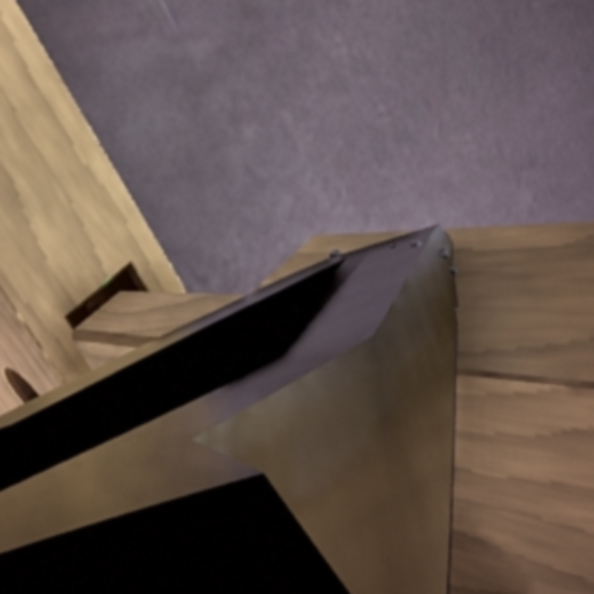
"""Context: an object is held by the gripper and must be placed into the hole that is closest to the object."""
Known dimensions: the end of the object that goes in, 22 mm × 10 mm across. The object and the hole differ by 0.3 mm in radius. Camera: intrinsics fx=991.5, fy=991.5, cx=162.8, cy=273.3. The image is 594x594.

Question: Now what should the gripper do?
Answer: Tilt the object's back end 2° toward the bottom of the picture, pivoting on its leading end. Shift the object 2.4 mm toward the top of the picture and 2.0 mm away from the viewer. Then guide it straight in.
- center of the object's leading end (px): (136, 377)
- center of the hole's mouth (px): (143, 360)
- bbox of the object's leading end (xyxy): [64, 286, 202, 467]
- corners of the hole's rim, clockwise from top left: (68, 317), (130, 265), (211, 399), (156, 453)
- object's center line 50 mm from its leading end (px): (432, 426)
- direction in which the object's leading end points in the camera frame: [-0.54, 0.00, 0.84]
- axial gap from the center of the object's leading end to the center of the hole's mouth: 2.3 mm
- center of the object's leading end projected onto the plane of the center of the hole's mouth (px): (127, 375)
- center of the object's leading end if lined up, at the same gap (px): (153, 362)
